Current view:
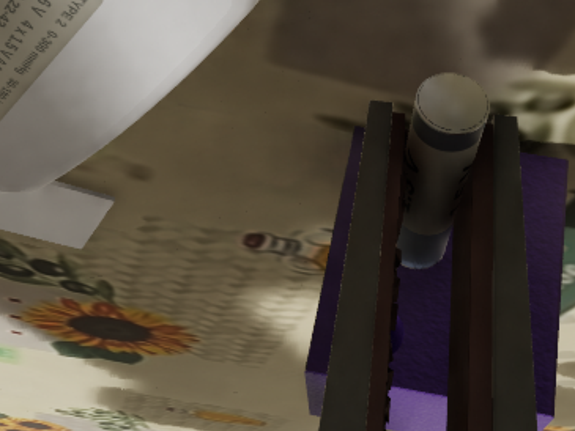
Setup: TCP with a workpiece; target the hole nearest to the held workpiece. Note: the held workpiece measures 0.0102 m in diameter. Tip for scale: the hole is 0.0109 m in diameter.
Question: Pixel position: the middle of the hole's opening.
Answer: (377, 331)

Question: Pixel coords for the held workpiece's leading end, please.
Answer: (415, 246)

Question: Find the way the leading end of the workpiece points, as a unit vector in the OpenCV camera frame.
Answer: [-0.05, 0.59, 0.81]

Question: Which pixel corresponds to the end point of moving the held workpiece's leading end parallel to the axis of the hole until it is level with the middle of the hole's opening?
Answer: (404, 302)

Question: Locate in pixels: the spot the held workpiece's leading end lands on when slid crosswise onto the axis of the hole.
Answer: (383, 278)

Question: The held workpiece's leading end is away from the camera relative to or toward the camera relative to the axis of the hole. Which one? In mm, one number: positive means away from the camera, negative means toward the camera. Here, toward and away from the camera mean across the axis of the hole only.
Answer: 6.9

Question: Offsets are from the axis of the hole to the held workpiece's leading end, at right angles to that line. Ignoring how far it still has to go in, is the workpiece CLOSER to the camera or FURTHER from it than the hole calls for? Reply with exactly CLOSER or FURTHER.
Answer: FURTHER

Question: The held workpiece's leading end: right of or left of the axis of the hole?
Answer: right

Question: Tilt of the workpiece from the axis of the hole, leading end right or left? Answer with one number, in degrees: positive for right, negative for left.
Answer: -2

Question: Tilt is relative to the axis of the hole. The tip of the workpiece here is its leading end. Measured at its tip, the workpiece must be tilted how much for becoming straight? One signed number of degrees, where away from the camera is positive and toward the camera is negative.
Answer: +5°
